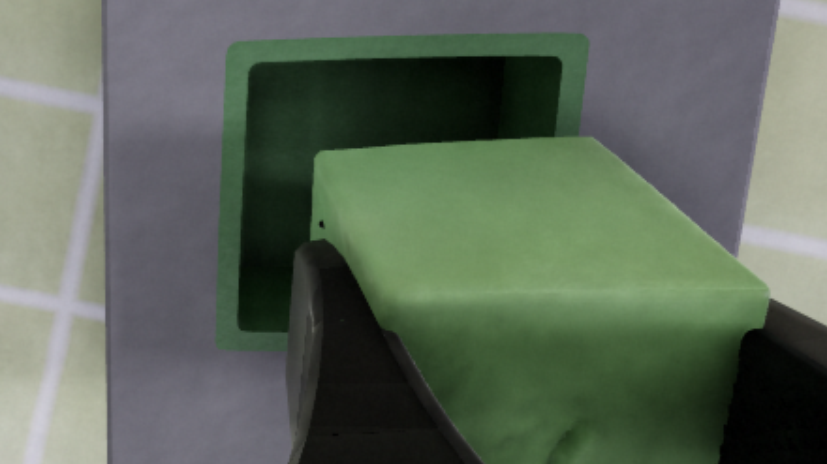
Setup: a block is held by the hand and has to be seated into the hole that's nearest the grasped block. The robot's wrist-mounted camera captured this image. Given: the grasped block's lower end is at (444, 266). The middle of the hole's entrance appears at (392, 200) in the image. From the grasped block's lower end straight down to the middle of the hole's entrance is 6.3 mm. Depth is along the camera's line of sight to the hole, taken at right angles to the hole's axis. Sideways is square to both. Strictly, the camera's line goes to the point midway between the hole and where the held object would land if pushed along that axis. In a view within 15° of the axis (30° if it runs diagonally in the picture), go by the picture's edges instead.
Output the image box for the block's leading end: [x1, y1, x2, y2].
[302, 136, 598, 386]
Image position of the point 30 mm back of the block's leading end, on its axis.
(543, 410)
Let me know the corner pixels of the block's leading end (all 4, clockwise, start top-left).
(311, 142), (598, 136), (566, 380), (302, 386)
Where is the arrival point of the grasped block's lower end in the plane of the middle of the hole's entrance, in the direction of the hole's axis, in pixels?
(431, 245)
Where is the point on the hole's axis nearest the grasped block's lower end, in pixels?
(403, 218)
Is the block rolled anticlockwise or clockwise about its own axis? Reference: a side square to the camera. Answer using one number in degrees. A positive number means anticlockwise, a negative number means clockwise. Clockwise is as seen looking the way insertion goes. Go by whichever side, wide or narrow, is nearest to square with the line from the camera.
-34
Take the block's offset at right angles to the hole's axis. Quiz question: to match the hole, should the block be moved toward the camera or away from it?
Toward it
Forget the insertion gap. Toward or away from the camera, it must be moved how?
Toward the camera
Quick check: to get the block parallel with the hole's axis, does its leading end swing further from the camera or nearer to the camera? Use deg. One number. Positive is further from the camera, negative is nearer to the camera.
4
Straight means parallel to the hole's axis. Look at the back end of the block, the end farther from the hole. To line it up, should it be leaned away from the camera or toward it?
Toward it
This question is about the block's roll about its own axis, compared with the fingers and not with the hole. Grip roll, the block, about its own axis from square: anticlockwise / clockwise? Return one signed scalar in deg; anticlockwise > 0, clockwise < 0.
0
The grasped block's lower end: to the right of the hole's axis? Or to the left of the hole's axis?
right
